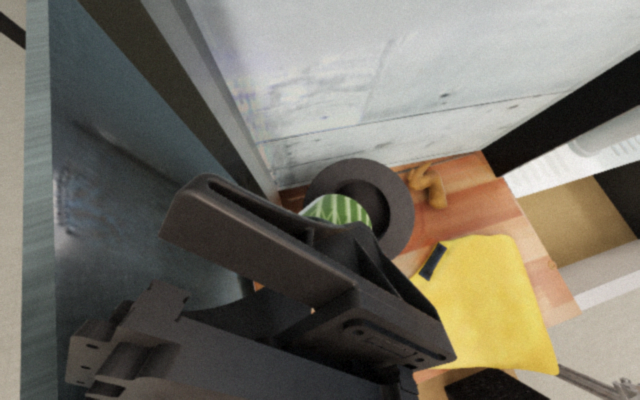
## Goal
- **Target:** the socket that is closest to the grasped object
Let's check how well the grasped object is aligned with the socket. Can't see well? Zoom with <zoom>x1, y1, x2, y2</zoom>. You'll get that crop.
<zoom>250, 150, 420, 320</zoom>
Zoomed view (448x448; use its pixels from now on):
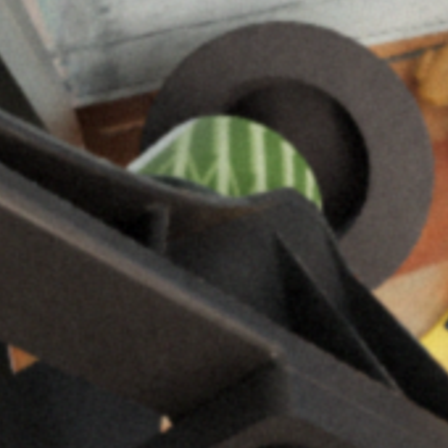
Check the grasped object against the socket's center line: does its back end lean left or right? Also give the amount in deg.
left, 1°
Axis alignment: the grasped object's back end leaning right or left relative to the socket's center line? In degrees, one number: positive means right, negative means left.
-1
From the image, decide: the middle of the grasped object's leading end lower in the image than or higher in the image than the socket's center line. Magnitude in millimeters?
lower, 11 mm
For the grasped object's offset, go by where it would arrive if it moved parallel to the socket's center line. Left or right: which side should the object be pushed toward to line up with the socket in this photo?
right
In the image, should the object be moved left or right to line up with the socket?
Right
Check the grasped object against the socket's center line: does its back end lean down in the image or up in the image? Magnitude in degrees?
down, 17°
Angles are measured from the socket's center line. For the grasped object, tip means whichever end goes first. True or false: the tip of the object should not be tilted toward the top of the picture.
True
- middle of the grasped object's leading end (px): (227, 203)
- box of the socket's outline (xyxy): [184, 76, 369, 262]
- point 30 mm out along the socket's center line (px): (252, 177)
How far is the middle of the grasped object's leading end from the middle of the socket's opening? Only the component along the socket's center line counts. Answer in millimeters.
Can't tell exactly from nearly end-on: probably 3 to 24 mm. A side view would help.
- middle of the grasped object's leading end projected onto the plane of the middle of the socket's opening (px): (238, 197)
